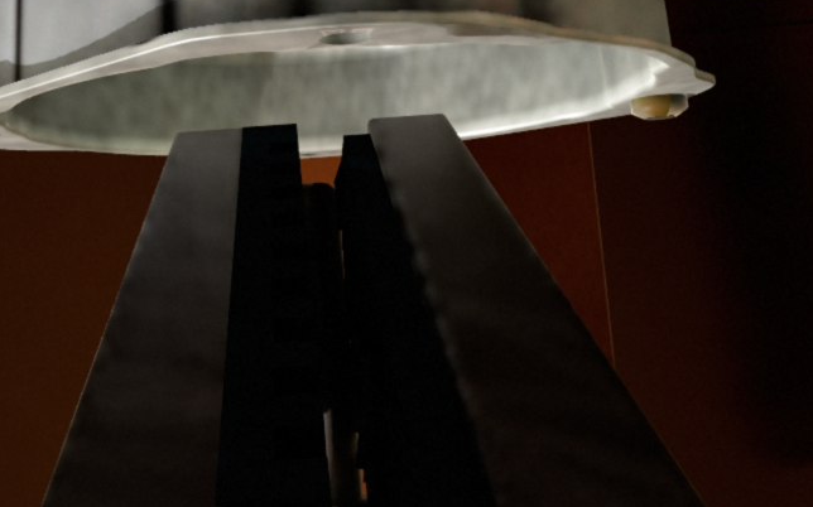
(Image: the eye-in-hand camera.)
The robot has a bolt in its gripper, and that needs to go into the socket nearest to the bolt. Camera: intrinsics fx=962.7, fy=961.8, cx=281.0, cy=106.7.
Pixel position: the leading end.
(312, 185)

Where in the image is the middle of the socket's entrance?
(345, 38)

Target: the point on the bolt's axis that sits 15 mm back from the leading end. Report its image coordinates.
(326, 370)

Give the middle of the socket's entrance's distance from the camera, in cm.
8.7 cm

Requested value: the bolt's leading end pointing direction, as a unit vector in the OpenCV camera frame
[-0.07, -0.97, 0.25]

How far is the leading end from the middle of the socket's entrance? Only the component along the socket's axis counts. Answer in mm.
13.2 mm

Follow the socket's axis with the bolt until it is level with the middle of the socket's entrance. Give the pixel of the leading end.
(303, 32)

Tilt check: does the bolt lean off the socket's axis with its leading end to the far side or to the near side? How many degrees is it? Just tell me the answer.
5° to the far side

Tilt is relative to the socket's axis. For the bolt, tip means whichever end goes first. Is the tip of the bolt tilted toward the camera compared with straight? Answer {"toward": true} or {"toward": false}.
{"toward": false}

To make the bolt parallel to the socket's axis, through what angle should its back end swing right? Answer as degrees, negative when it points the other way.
-1

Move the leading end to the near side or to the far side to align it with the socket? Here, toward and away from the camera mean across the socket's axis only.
far side

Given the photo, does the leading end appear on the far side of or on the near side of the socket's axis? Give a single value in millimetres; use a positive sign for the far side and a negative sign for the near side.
-3.5
